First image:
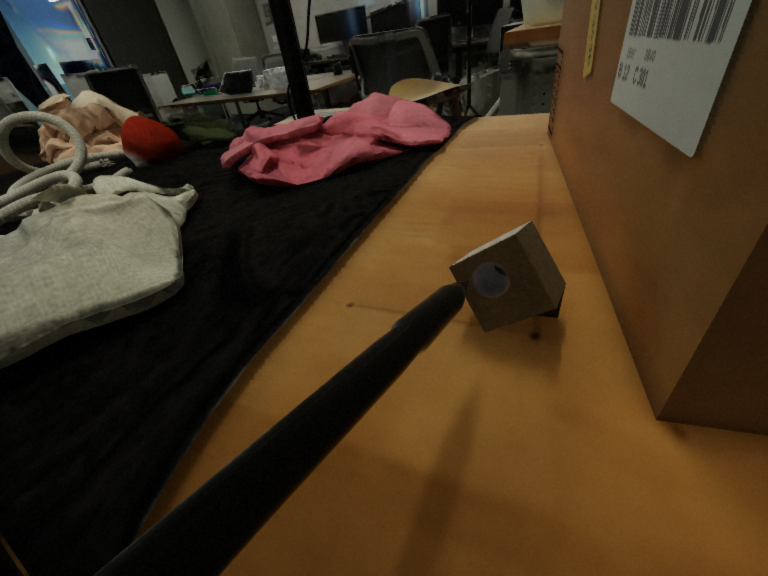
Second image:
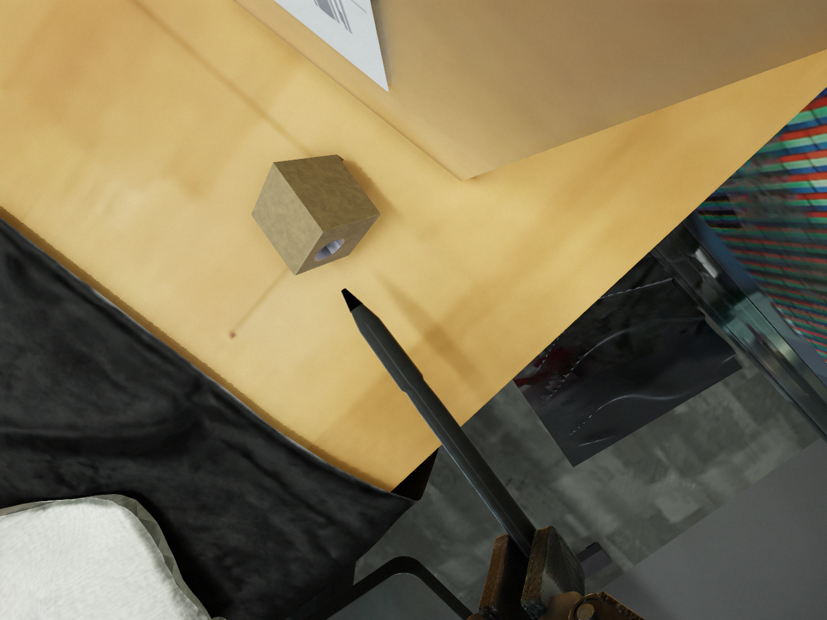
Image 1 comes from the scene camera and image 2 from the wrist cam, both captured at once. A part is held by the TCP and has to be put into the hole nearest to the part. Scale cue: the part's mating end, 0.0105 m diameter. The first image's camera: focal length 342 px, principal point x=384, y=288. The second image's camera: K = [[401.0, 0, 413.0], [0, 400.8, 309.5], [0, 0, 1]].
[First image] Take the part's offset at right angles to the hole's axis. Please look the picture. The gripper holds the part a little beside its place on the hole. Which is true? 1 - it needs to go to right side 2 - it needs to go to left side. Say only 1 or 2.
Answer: 1

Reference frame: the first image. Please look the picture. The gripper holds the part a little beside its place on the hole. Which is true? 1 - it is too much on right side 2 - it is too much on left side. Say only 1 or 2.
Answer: 2

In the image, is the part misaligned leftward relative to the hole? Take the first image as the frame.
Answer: Yes

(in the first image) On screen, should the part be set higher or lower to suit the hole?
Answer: lower
